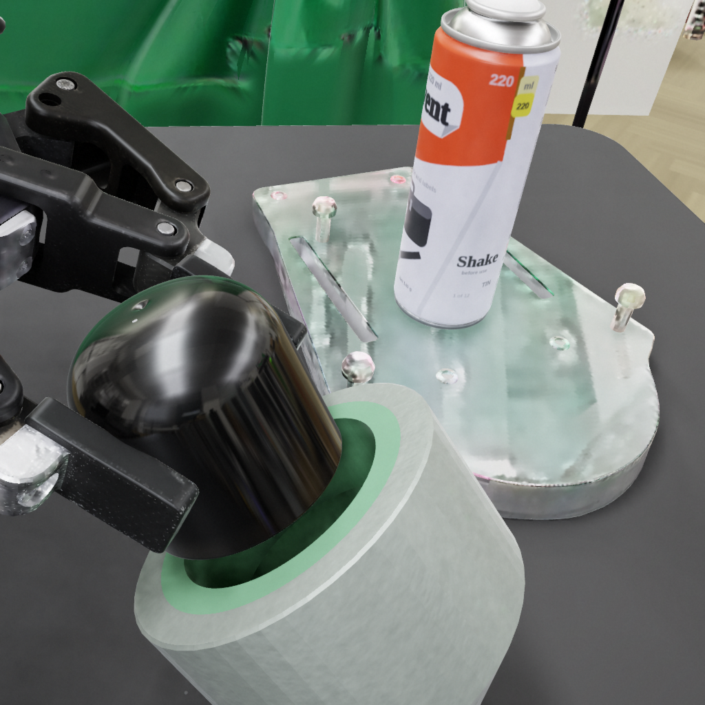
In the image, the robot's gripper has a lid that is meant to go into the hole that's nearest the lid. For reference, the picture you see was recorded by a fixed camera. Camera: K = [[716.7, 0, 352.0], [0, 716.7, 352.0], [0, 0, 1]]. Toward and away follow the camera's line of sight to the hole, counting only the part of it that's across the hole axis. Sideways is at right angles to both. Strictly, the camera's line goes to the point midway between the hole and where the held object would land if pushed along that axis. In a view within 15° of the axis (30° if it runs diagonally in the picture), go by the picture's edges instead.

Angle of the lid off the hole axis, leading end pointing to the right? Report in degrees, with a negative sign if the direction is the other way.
-6
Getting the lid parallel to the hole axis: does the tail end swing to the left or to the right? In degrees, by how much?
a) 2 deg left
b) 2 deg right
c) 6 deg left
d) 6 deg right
c
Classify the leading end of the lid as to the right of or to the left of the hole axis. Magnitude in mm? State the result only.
Left, 3 mm
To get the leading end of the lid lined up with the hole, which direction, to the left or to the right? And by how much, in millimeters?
Right, 3 mm
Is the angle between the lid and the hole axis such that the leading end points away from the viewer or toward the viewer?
Away
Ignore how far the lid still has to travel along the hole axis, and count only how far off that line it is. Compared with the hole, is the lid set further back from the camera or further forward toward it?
Further back
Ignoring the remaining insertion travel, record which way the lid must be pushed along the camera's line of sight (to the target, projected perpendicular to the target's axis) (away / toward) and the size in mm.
Toward, 7 mm
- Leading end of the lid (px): (245, 476)
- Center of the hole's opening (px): (278, 495)
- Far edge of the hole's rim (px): (249, 461)
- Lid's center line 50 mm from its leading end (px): (148, 317)
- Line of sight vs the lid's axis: 56 deg
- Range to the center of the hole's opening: 18.5 cm
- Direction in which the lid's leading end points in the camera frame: [0.36, 0.79, 0.49]
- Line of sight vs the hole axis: 64 deg
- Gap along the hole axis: 7 mm
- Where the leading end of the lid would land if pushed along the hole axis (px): (260, 494)
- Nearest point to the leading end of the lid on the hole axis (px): (263, 476)
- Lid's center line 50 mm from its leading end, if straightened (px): (121, 322)
